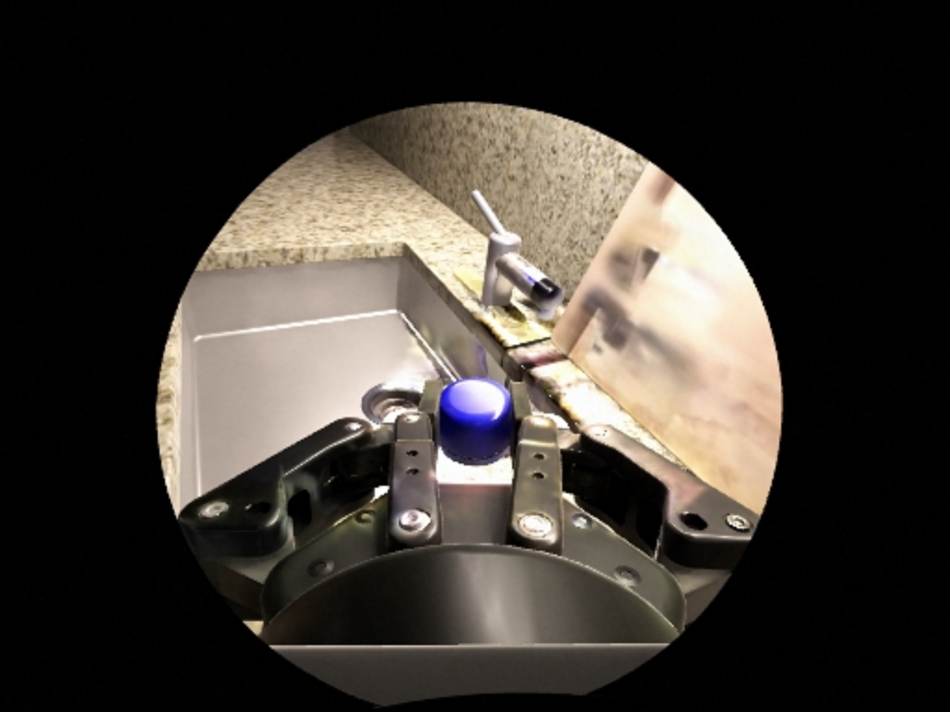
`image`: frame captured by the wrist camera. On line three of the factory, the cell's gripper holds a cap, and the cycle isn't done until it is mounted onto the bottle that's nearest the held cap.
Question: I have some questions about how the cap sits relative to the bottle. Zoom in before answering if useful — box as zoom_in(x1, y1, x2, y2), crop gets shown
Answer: zoom_in(380, 340, 570, 530)
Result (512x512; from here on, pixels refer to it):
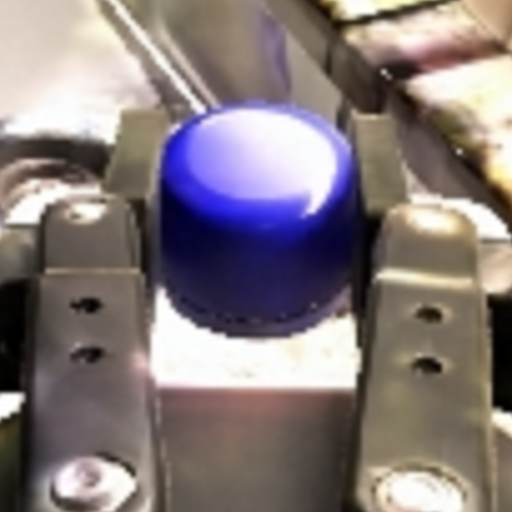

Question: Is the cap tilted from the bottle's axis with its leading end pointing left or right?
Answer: right

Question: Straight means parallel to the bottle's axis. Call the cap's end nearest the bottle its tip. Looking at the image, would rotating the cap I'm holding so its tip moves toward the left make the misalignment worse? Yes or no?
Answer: No

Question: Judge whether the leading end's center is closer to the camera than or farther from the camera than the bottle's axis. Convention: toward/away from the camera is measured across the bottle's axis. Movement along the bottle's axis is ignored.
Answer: farther

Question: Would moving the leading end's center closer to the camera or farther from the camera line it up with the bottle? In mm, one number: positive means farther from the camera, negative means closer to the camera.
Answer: -4.4
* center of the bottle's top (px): [235, 337]
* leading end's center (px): [256, 268]
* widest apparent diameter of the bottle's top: 158 px
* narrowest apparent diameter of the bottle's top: 119 px
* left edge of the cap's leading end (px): [160, 261]
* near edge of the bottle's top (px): [224, 400]
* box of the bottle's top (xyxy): [156, 279, 313, 401]
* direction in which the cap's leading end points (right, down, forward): [0.01, 0.83, 0.56]
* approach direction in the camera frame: [-0.12, 0.81, 0.57]
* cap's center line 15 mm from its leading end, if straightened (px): [269, 199]
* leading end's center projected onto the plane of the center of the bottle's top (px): [248, 318]
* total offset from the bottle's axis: 4.7 mm
